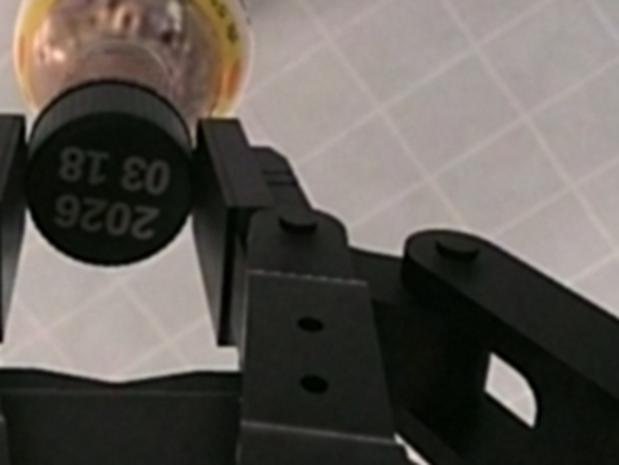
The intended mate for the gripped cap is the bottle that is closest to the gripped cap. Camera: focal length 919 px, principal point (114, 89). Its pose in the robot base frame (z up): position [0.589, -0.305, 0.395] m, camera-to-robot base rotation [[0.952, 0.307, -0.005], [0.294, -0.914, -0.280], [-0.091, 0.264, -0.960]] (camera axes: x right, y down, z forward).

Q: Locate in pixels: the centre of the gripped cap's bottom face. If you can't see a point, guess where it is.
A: (110, 154)

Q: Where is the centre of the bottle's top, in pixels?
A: (111, 112)

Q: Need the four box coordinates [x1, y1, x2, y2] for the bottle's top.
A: [55, 57, 167, 165]

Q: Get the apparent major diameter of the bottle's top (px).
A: 114 px

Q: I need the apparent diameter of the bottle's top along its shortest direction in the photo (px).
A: 108 px

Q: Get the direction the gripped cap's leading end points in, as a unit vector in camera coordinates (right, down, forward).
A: [-0.01, -0.33, 0.94]

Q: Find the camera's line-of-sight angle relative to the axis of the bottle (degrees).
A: 18°

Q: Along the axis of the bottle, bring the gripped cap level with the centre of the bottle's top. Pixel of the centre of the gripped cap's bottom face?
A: (124, 103)

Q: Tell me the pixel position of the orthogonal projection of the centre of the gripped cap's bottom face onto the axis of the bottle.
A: (94, 165)

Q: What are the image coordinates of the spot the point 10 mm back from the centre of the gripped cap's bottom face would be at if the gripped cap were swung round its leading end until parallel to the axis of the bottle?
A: (104, 174)

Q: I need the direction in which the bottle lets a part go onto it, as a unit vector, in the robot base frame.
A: [0.00, 0.00, -1.00]

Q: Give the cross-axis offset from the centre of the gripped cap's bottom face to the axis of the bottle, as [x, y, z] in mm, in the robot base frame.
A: [-2.2, -2.9, 0.0]

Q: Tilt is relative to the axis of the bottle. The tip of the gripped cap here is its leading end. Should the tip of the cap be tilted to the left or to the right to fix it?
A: The tip should be tilted to the right.

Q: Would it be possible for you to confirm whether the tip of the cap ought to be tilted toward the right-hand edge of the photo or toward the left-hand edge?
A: It ought to be tilted toward the right-hand edge.

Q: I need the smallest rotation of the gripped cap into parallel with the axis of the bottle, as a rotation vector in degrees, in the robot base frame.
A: [-2, -6, 0]

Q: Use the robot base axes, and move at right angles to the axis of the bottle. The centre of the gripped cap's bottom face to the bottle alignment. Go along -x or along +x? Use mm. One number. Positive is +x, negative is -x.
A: -2

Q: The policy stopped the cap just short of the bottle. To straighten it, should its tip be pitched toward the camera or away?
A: Its tip should be pitched away from the camera.

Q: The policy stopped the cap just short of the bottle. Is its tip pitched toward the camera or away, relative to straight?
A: Its tip is pitched toward the camera.

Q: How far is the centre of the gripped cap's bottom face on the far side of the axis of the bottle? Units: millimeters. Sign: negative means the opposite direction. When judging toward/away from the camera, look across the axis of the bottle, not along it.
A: -3
